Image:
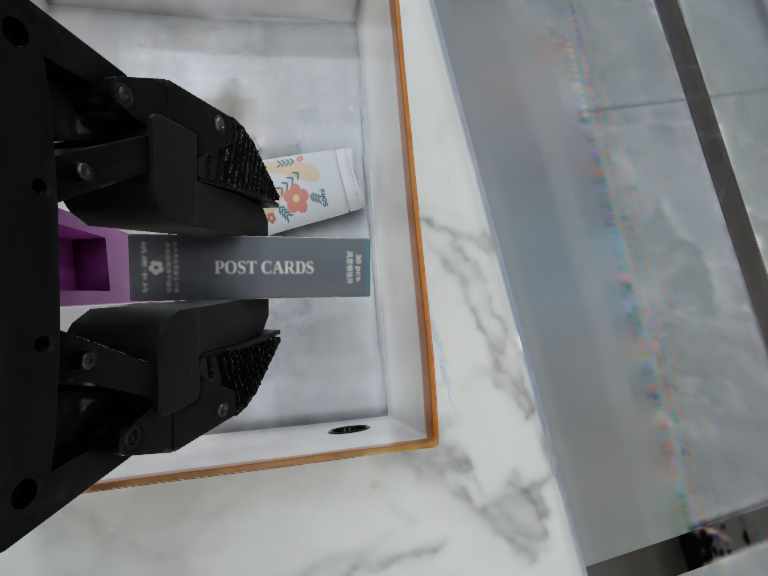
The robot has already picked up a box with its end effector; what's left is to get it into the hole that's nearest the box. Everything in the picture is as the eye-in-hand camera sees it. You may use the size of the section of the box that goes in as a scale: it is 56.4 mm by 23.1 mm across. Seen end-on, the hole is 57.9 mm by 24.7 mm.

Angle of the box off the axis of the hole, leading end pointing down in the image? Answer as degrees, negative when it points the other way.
-5
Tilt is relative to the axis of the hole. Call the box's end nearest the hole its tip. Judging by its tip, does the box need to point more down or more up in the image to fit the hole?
down
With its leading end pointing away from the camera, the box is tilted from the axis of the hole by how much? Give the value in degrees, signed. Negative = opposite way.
-8
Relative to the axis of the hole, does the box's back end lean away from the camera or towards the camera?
away
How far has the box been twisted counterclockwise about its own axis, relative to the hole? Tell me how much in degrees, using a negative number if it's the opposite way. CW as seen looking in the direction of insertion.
3
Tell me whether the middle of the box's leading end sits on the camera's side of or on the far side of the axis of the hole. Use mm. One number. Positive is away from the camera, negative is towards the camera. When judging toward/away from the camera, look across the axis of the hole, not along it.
-8
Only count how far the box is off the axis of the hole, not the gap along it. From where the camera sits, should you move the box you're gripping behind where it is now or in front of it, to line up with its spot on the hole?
Behind
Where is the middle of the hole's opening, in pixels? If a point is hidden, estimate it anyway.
(79, 259)
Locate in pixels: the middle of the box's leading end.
(141, 267)
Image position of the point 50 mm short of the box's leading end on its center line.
(271, 267)
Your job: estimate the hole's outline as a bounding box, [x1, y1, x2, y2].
[38, 217, 110, 291]
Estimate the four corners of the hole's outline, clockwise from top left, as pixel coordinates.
(38, 217), (105, 237), (110, 291), (44, 290)
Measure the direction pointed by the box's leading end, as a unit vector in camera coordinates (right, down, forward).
[-0.95, 0.02, -0.33]
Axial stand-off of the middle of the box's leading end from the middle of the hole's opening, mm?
25 mm
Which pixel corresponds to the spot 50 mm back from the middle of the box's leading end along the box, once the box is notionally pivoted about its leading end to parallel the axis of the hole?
(271, 258)
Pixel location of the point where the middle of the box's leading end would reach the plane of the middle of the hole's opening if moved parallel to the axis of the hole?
(72, 272)
